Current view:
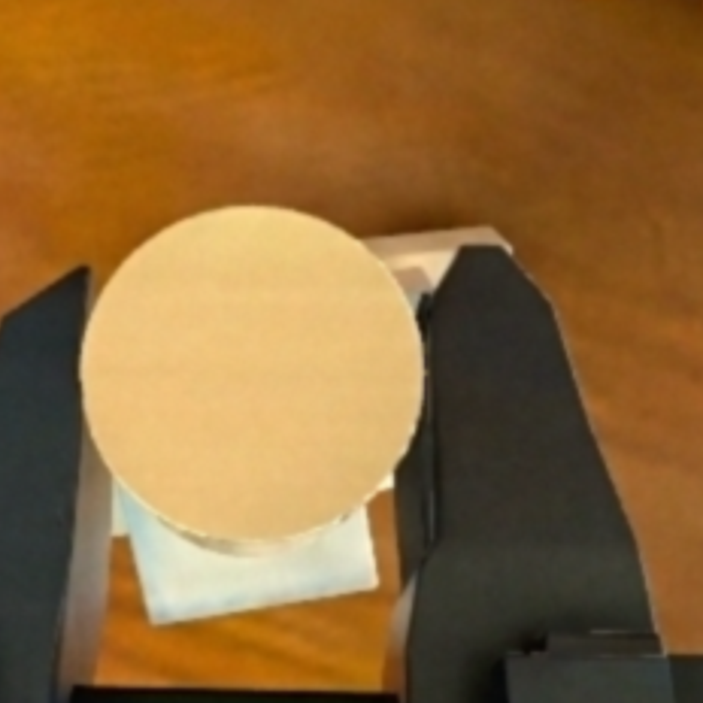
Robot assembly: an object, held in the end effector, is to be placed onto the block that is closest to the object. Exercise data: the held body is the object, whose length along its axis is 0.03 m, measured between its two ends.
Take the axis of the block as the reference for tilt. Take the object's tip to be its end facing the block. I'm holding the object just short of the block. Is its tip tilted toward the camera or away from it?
Away from the camera.

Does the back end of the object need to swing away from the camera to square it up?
Yes

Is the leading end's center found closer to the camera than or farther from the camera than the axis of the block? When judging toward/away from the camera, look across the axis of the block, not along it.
Closer
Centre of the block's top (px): [243, 508]
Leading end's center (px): [251, 421]
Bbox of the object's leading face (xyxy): [117, 290, 386, 557]
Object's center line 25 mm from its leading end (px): [251, 379]
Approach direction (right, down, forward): [0.02, -0.32, 0.95]

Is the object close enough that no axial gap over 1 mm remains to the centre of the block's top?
No
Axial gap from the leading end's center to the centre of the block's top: 18 mm
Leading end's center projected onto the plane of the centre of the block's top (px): [248, 370]
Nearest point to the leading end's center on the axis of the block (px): [245, 573]
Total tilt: 29°
